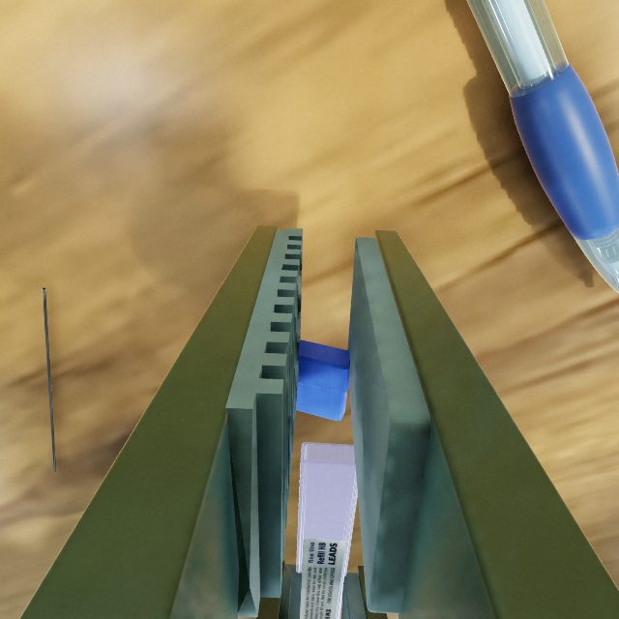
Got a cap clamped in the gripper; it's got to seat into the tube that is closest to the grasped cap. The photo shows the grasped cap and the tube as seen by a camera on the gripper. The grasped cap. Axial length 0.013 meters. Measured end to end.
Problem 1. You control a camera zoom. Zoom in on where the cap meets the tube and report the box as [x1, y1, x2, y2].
[200, 300, 400, 500]
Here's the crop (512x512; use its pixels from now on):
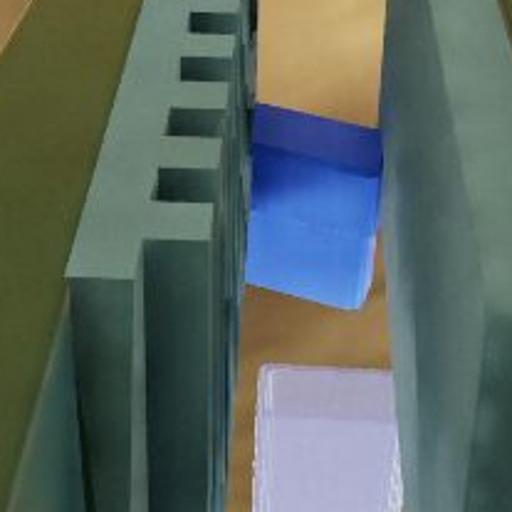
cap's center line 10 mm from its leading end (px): (306, 167)
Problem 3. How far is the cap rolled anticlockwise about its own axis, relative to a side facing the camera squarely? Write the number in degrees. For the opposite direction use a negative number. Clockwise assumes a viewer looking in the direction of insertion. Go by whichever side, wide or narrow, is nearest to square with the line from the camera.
-17
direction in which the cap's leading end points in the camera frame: [-0.03, 0.84, 0.54]
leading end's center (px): (301, 281)
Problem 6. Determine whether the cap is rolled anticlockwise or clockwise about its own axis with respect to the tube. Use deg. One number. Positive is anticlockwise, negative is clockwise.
-17
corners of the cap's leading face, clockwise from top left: (247, 248), (373, 281), (359, 315), (229, 280)
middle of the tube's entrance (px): (335, 393)
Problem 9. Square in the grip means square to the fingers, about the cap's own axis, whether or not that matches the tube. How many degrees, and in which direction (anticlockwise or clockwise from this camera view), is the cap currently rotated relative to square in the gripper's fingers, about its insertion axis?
18°, clockwise
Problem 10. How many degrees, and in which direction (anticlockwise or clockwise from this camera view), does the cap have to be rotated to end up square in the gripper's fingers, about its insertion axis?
18°, anticlockwise
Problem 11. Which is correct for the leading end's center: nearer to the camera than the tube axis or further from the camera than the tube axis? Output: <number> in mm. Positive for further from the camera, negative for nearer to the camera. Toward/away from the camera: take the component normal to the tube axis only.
4.6
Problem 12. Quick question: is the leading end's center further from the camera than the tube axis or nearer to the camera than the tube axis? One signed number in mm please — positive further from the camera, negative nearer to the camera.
4.6
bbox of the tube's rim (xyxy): [264, 368, 406, 418]
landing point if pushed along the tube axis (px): (298, 339)
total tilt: 1 degree
